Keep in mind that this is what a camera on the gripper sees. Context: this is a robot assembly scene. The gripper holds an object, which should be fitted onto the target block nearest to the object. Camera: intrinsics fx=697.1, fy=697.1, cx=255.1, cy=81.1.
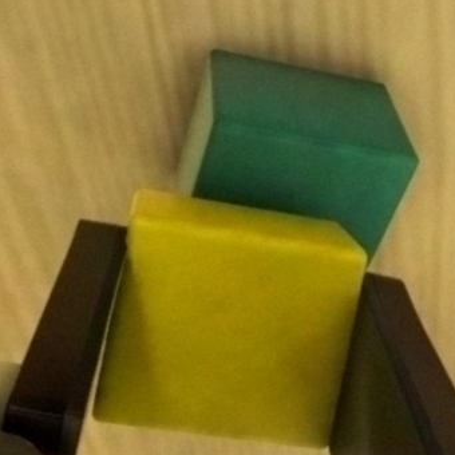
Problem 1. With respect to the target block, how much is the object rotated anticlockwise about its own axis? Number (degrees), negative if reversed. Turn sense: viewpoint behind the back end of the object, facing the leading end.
1

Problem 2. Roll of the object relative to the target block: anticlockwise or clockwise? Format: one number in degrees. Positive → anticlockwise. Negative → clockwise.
1

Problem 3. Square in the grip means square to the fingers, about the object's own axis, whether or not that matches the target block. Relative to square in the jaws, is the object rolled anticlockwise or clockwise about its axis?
anticlockwise

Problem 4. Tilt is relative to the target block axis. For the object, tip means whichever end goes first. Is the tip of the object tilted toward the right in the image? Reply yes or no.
no

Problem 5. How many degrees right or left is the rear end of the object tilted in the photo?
6° right.

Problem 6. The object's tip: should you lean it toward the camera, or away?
toward

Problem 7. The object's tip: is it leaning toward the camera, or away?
away

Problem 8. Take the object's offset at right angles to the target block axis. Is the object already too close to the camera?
No

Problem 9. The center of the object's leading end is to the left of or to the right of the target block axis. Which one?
left

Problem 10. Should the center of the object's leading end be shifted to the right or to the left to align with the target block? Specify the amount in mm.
12.4 mm right

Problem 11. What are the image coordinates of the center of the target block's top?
(292, 218)

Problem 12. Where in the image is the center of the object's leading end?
(222, 291)

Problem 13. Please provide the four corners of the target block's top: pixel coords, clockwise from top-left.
(213, 120), (424, 160), (356, 298), (168, 272)

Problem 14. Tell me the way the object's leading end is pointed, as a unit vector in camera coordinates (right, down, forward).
[-0.13, -0.05, 0.99]

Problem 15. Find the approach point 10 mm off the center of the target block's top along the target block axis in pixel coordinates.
(300, 262)

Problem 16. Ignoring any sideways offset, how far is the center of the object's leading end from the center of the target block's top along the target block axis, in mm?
10.3 mm

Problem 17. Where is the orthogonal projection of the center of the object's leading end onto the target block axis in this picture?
(300, 264)

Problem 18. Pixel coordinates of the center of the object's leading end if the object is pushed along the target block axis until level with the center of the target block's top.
(220, 244)
